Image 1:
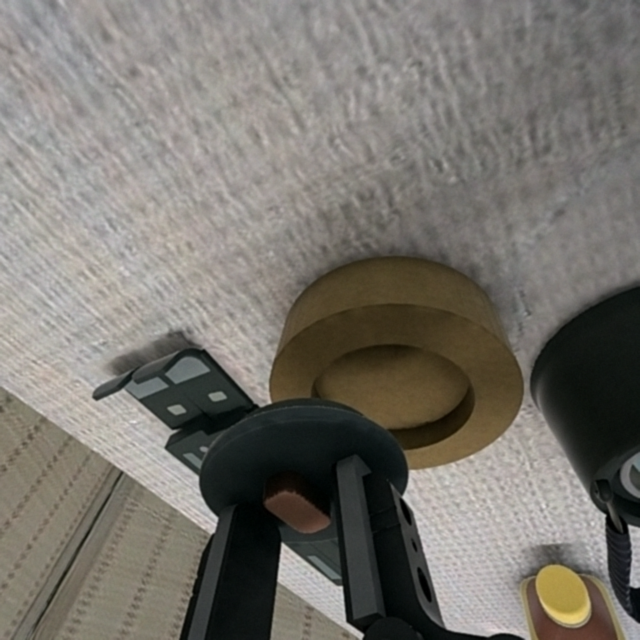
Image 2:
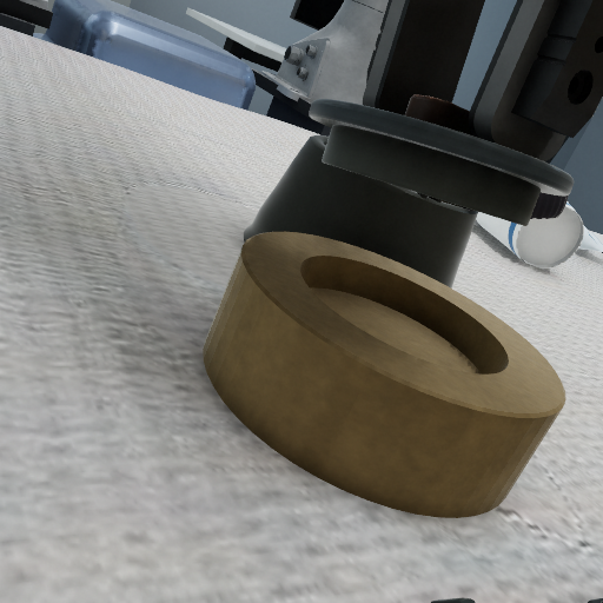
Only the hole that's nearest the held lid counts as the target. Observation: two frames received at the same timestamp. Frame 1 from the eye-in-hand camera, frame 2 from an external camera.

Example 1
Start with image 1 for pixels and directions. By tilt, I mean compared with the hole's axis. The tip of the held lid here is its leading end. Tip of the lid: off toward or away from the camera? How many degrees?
Away, 5°
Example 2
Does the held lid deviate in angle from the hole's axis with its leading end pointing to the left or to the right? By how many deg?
Left, 9 deg
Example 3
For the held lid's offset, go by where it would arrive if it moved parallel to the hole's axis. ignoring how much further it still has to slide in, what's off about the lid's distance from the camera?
it's too close
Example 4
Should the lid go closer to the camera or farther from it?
Farther
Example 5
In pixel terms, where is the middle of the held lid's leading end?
[304, 453]
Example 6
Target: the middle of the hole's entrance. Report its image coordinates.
[390, 404]
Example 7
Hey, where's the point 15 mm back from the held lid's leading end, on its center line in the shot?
[305, 496]
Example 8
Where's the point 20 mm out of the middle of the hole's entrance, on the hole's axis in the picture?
[391, 446]
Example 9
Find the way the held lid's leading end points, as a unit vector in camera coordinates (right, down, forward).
[-0.05, -0.55, 0.83]
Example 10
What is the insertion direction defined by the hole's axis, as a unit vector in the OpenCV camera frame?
[0.11, -0.62, 0.78]
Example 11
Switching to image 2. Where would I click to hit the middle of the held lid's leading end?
[422, 193]
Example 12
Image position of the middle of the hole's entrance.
[404, 309]
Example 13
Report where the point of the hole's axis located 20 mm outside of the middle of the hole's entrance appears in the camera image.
[434, 248]
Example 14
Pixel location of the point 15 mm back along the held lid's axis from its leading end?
[444, 130]
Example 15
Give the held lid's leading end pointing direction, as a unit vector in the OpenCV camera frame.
[-0.29, 0.93, 0.20]
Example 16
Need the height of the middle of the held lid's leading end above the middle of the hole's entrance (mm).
36.9 mm
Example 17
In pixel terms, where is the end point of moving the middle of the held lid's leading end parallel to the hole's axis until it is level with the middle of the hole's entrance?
[357, 329]
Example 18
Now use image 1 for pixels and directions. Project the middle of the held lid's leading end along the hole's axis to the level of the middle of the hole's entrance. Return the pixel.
[317, 369]
